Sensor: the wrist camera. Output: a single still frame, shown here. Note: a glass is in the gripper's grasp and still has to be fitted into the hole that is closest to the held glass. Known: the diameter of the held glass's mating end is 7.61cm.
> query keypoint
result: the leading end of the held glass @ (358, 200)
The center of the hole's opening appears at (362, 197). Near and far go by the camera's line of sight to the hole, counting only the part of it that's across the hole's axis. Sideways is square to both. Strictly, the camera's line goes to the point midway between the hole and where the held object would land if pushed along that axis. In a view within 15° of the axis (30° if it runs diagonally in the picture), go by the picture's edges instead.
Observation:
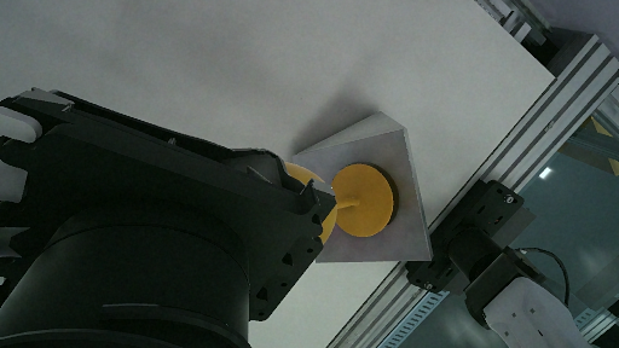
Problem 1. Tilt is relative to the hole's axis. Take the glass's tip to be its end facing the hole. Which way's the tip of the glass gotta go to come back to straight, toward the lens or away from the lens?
Away
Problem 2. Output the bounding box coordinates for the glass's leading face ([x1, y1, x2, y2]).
[329, 164, 393, 236]
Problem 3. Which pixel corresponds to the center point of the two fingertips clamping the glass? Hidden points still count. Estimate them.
(251, 157)
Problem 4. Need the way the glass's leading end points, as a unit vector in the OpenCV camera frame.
[0.63, -0.02, 0.78]
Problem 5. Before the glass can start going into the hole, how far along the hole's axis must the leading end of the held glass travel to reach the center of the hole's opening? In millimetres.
Hard to tell at this size: probably 5 to 39 mm. A closer look would settle it.
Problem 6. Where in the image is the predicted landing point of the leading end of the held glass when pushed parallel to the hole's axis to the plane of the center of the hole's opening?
(362, 198)
